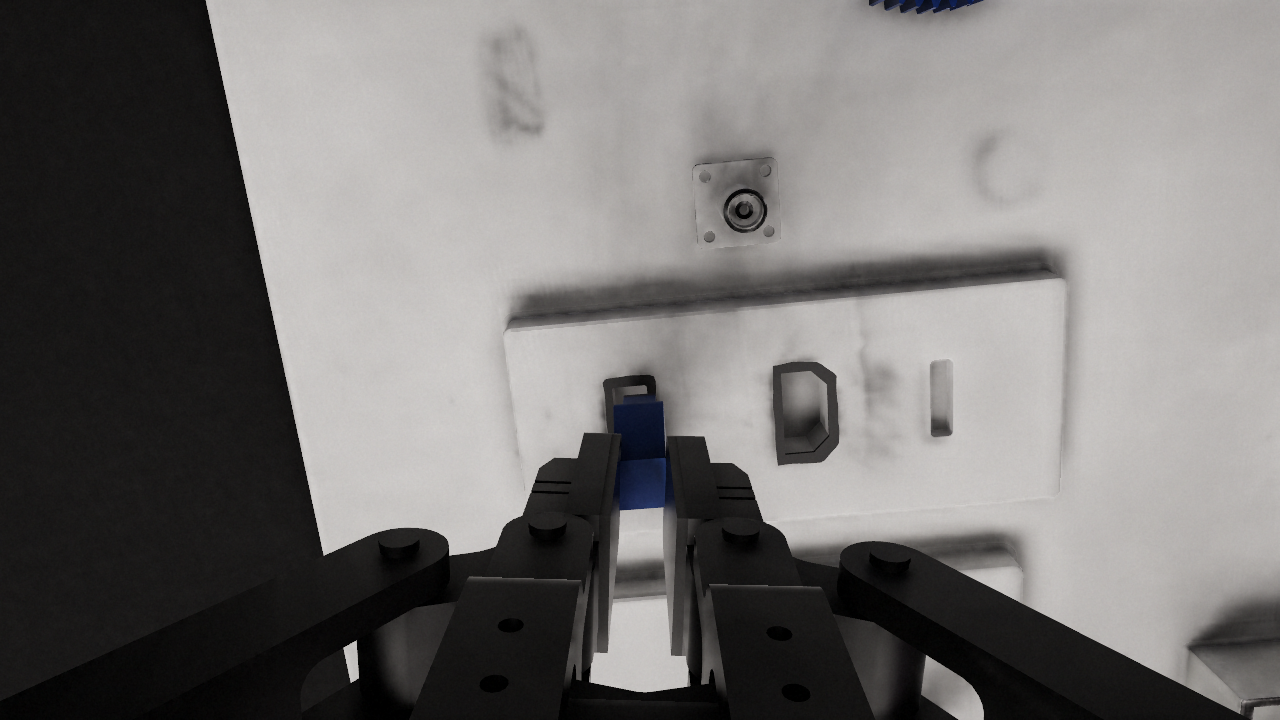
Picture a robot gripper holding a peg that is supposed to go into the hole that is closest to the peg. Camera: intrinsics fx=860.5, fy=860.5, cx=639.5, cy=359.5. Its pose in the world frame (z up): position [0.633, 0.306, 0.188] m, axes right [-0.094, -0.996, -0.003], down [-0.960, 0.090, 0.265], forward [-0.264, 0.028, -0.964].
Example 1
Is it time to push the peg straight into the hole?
No. Shift the peg 2.1 mm left. Then guide it straight in.
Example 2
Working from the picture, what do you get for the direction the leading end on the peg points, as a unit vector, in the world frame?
[-0.01, -0.01, -1.00]
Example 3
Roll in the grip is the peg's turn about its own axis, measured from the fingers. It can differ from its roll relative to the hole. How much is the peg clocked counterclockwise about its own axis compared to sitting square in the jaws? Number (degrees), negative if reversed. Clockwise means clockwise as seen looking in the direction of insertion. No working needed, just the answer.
6.4
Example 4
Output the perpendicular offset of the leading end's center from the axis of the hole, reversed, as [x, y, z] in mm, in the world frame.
[0.2, 2.1, 0.0]
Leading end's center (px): [643, 435]
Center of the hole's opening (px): [633, 429]
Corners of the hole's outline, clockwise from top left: [611, 387], [646, 384], [655, 469], [620, 472]
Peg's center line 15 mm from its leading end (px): [642, 462]
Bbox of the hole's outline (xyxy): [611, 384, 655, 472]
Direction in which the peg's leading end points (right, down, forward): [0.01, -0.26, 0.97]
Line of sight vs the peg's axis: 19.8 deg
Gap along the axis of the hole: 3.8 mm
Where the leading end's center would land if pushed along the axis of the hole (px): [643, 429]
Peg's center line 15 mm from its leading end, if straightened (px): [643, 462]
